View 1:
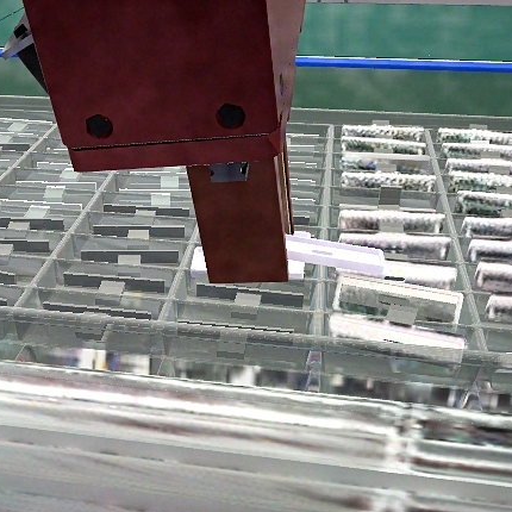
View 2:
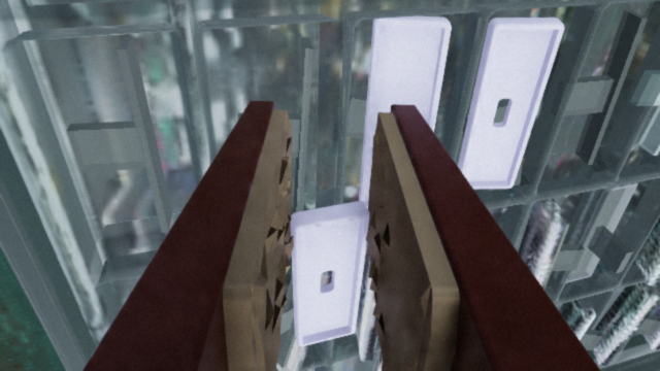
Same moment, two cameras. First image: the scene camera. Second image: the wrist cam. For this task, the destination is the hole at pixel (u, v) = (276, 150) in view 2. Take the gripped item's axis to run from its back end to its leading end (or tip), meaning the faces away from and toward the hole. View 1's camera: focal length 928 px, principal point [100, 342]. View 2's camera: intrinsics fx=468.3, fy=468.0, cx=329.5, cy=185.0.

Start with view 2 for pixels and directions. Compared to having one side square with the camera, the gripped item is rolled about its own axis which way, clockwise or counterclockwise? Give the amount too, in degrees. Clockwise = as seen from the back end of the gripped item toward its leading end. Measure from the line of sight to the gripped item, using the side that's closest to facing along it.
clockwise, 12.2°

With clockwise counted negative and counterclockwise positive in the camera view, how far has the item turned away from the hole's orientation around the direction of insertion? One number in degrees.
+2.0°

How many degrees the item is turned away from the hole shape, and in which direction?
2.0° counterclockwise

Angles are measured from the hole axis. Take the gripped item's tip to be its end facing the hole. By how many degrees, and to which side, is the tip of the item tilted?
2.8° to the right

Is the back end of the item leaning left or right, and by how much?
Left, 2.8°

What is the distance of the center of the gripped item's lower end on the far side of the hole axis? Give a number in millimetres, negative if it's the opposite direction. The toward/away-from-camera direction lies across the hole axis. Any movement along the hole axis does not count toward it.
22

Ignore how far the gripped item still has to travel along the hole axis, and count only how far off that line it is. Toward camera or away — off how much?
22 mm away from the camera.

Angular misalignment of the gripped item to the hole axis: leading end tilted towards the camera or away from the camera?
towards
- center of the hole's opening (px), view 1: [246, 289]
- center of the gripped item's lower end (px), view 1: [320, 257]
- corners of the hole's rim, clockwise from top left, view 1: [184, 270], [316, 281], [314, 310], [174, 298]
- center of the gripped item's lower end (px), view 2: [325, 274]
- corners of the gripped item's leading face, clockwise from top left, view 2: [289, 211], [365, 197], [350, 320], [294, 334]
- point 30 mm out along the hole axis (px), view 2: [330, 285]
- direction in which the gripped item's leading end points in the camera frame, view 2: [-0.27, -0.67, 0.69]
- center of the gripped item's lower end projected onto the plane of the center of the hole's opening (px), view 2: [310, 238]
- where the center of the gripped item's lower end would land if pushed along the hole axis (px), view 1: [317, 287]

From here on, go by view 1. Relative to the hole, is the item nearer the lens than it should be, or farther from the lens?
Farther

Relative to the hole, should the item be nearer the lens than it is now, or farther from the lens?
Nearer
